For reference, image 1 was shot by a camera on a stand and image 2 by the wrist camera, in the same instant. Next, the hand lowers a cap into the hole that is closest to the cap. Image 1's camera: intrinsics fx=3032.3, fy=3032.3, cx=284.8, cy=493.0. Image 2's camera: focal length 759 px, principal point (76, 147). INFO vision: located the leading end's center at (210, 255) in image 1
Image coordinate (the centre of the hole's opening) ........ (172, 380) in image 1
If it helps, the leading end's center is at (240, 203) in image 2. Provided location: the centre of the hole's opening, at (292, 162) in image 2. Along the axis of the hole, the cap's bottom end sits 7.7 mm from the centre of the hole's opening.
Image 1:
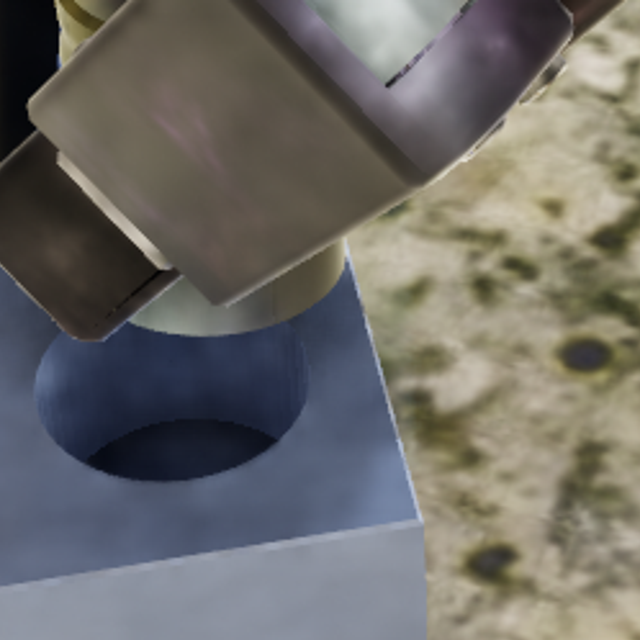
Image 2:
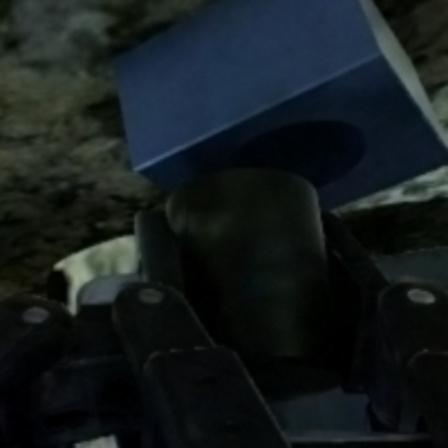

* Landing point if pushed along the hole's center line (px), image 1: (215, 304)
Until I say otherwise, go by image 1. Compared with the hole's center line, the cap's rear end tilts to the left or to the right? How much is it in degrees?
Right, 2.7 degrees
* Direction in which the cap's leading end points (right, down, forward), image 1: [0.02, 0.77, 0.64]
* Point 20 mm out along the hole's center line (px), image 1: (157, 250)
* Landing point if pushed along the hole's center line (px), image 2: (232, 172)
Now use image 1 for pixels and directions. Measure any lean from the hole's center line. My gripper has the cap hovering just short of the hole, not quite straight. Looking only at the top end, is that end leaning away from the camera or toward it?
Away from the camera.
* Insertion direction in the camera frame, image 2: [-0.12, -0.83, 0.54]
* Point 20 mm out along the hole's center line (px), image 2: (319, 247)
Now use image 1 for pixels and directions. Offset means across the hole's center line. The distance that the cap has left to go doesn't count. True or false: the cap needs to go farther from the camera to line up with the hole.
False
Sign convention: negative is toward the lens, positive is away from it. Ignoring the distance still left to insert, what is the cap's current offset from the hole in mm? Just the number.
11.7
